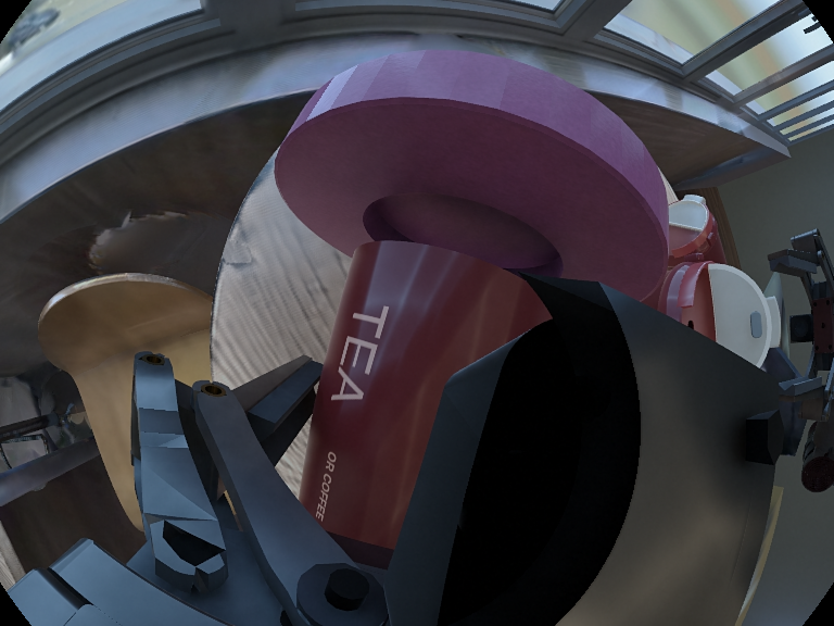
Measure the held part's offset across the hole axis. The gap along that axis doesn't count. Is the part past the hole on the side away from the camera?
No

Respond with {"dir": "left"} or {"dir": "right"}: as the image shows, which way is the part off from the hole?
{"dir": "right"}

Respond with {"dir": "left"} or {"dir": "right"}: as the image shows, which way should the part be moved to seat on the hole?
{"dir": "left"}
